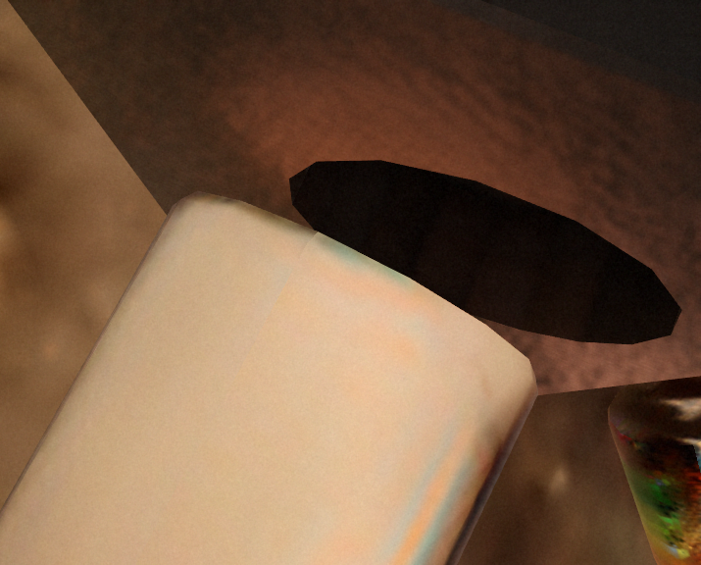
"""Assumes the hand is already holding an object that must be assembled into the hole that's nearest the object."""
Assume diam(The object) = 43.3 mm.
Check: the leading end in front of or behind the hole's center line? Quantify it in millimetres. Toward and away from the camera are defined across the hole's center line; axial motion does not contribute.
9.1 mm in front

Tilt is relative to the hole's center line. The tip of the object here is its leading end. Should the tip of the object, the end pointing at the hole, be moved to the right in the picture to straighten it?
No

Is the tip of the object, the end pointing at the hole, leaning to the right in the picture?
Yes

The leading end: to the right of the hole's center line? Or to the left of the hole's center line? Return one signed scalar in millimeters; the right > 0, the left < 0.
-10.9

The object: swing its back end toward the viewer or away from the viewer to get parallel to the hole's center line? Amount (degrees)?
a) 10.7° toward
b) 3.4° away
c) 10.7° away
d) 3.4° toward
d

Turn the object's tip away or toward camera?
away

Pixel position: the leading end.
[355, 290]

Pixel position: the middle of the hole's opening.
[466, 264]

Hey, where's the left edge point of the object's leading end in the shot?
[186, 205]

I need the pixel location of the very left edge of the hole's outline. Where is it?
[287, 194]

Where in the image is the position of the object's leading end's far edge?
[358, 315]

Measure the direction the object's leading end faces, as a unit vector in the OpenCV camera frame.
[0.46, -0.88, 0.13]

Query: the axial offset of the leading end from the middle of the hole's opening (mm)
10.3

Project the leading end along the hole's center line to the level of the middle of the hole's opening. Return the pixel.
[390, 209]
